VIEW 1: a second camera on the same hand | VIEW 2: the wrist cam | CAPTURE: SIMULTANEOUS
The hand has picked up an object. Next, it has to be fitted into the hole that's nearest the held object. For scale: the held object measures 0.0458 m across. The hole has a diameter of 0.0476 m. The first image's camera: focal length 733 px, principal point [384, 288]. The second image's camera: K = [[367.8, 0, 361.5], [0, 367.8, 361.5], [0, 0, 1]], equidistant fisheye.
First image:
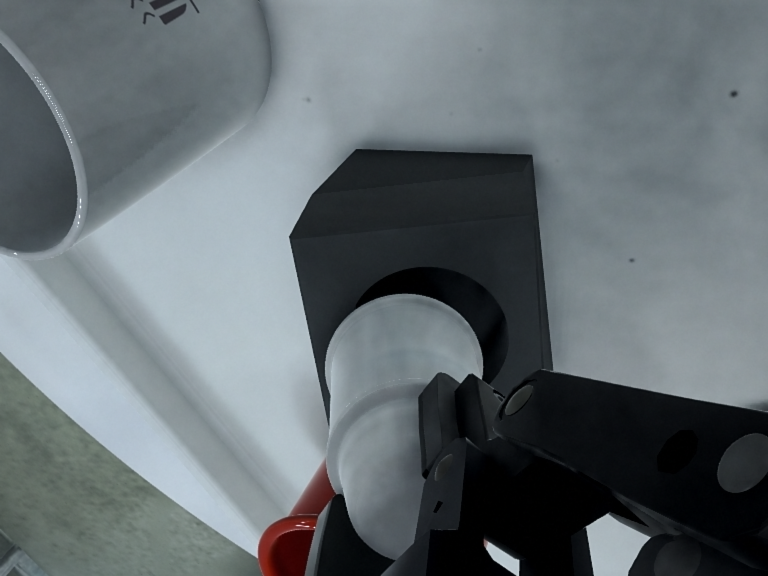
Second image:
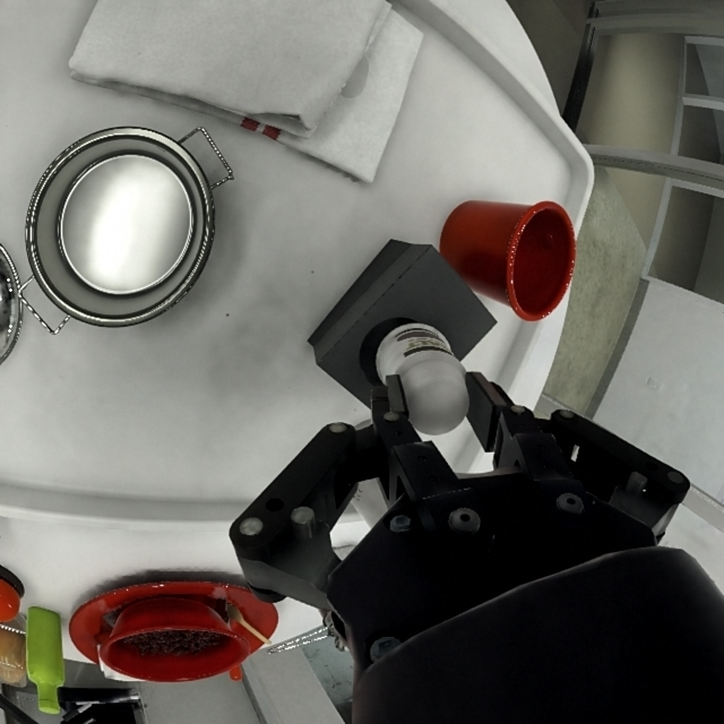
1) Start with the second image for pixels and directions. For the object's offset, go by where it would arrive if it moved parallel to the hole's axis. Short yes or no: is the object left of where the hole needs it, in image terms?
No
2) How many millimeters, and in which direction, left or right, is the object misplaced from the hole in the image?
8.7 mm, right
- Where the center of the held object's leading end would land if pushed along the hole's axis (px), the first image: [405, 356]
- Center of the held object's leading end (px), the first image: [403, 366]
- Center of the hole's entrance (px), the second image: [397, 355]
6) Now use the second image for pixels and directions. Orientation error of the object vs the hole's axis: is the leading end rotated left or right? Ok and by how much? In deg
Right, 9 degrees
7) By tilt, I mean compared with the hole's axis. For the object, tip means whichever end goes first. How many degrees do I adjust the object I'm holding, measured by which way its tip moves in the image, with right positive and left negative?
-9°
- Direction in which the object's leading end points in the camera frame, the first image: [-0.02, -0.33, 0.94]
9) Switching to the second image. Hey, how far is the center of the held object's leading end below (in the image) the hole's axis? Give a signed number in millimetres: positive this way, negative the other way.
1.6
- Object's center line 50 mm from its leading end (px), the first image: [412, 461]
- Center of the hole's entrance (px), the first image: [427, 340]
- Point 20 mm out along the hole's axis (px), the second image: [407, 366]
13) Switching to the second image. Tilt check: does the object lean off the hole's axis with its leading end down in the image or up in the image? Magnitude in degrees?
Down, 1 degree
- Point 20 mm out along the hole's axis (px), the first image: [425, 377]
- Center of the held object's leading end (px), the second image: [414, 360]
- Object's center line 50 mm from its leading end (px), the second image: [430, 392]
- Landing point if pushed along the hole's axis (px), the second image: [411, 357]
